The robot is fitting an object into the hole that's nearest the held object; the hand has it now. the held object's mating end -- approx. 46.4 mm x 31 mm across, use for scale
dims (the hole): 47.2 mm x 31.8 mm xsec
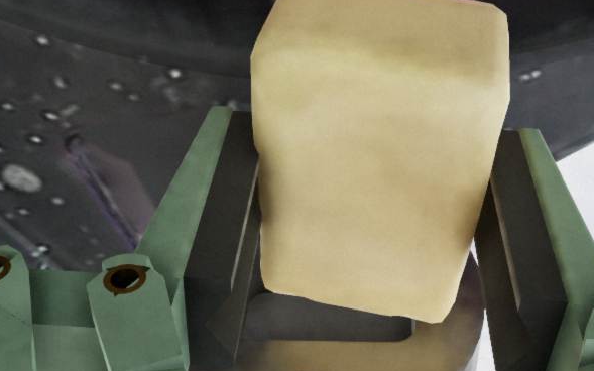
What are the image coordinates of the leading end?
(361, 267)
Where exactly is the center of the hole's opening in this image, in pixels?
(323, 287)
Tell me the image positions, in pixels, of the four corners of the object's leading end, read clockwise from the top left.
(290, 212), (451, 241), (442, 329), (263, 295)
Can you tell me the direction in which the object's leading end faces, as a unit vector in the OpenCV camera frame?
[-0.08, 0.75, 0.66]
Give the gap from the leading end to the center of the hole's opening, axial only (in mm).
8.9 mm
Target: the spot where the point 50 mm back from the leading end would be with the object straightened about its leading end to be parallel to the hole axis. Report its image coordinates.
(357, 109)
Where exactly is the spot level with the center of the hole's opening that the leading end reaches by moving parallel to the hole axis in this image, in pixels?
(362, 289)
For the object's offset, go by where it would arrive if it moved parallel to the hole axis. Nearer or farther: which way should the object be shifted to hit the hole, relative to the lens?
Farther
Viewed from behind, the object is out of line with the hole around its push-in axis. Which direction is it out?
Clockwise
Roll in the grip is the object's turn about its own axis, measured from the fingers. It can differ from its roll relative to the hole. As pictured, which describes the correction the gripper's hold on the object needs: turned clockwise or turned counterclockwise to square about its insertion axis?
It needs to be turned counterclockwise.
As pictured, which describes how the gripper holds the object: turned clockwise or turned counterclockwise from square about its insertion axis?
It's held turned clockwise from square.
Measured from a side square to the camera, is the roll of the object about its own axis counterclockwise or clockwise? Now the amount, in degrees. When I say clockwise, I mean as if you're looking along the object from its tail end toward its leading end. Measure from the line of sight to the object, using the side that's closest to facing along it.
clockwise, 4 degrees
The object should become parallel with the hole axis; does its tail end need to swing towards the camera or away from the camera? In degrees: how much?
away, 1 degree
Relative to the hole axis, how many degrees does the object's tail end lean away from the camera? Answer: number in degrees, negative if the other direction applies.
-1
